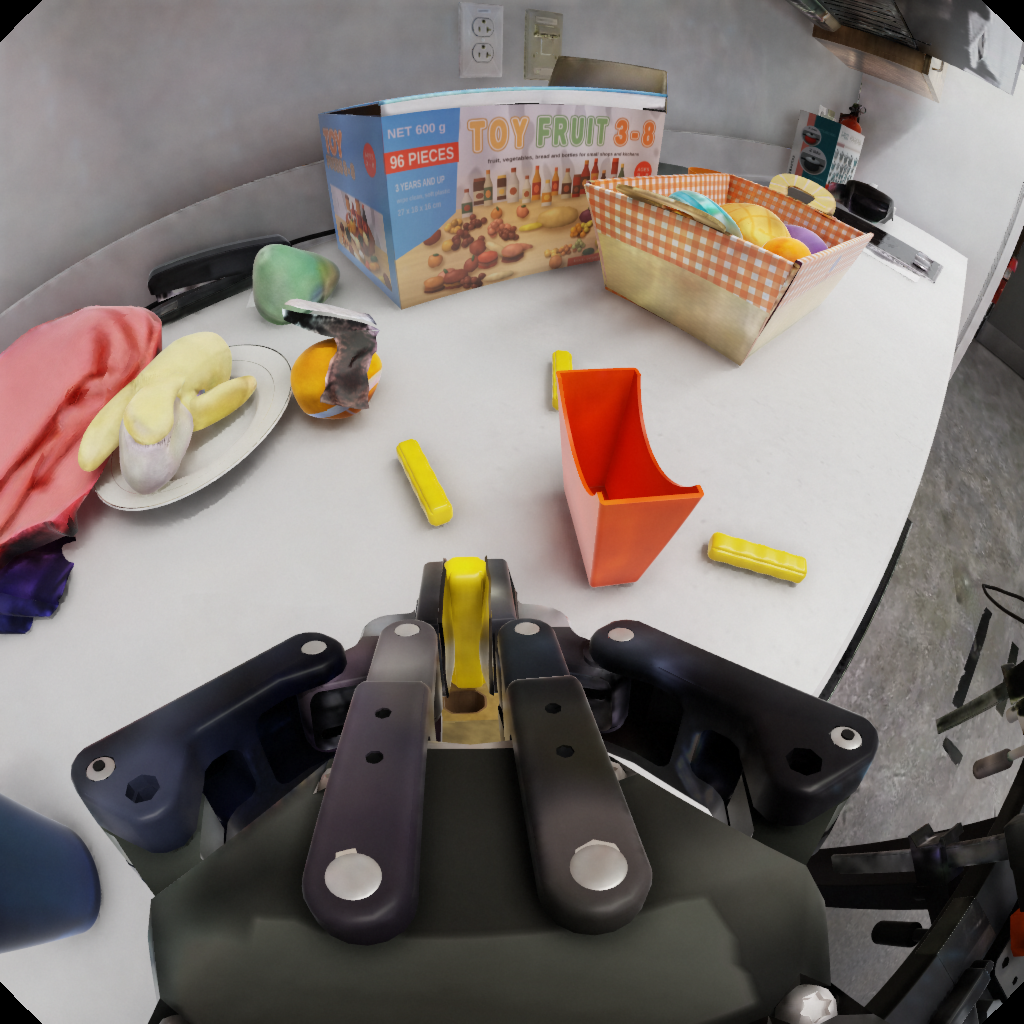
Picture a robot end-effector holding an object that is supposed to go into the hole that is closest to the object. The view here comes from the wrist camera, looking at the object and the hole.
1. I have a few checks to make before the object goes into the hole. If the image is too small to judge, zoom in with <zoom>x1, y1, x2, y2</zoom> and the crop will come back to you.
<zoom>360, 540, 590, 770</zoom>
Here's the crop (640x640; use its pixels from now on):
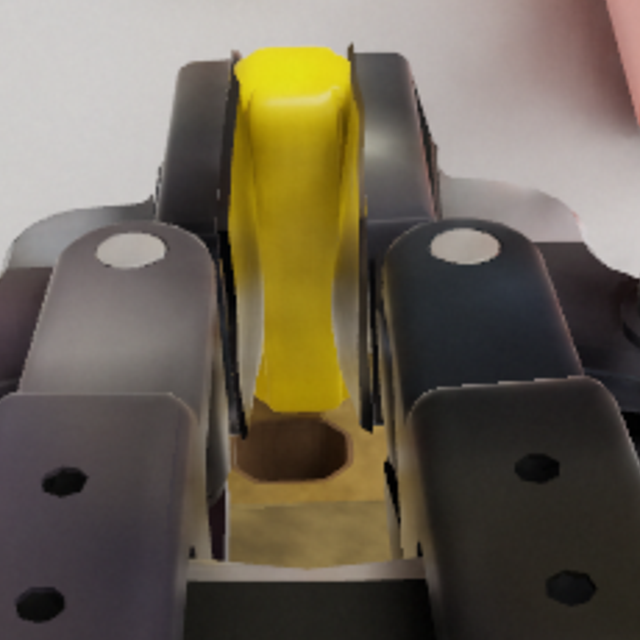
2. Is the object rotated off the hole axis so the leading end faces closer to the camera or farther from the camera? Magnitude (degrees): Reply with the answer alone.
Farther, 18°
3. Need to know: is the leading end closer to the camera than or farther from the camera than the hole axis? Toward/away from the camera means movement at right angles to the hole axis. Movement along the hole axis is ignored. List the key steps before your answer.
Leading end at (304, 386), hole at (290, 450)
Gap along the axis ≈ 3.1 mm
Pushed straight in, it lands at (305, 406)
Its miss has a component of 44.3 px farther from the camera
Scale that way ≈ 4.89 px/mm
Offset = 44.3 / 4.89 = 9.1 mm
Answer: Farther
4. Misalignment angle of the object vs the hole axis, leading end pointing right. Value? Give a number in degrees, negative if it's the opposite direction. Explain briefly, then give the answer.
Leading end at (304, 386)
50 mm back along its center line: (293, 92)
If it were straight, that would be at (299, 16)
The difference has a component of 7.2 px left
At about 9.52 px/mm, that's 7.2 / 9.52 = 0.8 mm
Its rear end leans asin(0.8 / 50) = 1° that way, so its leading end points right
Answer: 1
